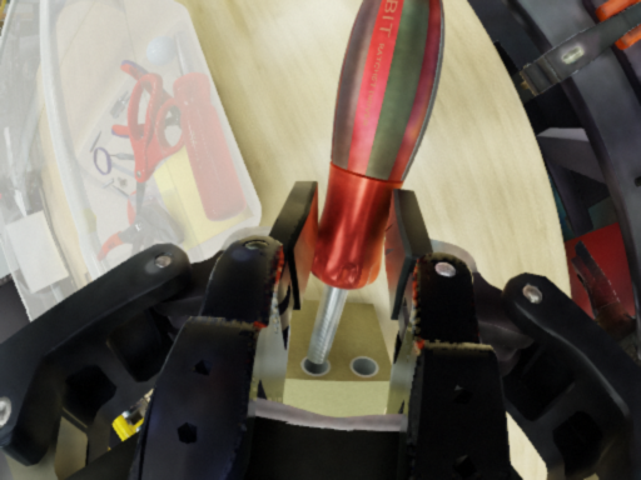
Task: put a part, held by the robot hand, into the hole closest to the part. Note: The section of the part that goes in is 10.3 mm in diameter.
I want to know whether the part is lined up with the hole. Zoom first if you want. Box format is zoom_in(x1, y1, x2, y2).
zoom_in(280, 280, 410, 410)
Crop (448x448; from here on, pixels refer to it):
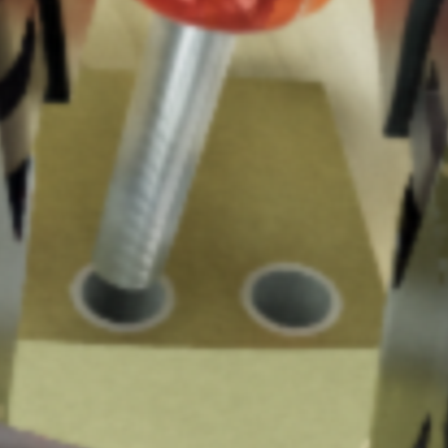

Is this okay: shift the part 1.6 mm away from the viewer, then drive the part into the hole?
No. Tilt the part's back end 6 degrees to the left and 3 degrees away from the viewer, pivoting on its leading end. Then make that move, and slide it straight in.
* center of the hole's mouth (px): (123, 293)
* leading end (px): (126, 264)
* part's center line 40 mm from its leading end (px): (189, 43)
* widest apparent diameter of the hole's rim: 85 px
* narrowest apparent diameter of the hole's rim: 59 px
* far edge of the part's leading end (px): (130, 239)
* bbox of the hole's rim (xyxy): [80, 264, 165, 324]
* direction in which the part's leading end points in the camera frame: [-0.19, 0.88, 0.43]
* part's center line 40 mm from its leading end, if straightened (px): (156, 30)
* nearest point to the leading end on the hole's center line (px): (127, 257)
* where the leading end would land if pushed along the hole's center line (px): (122, 301)
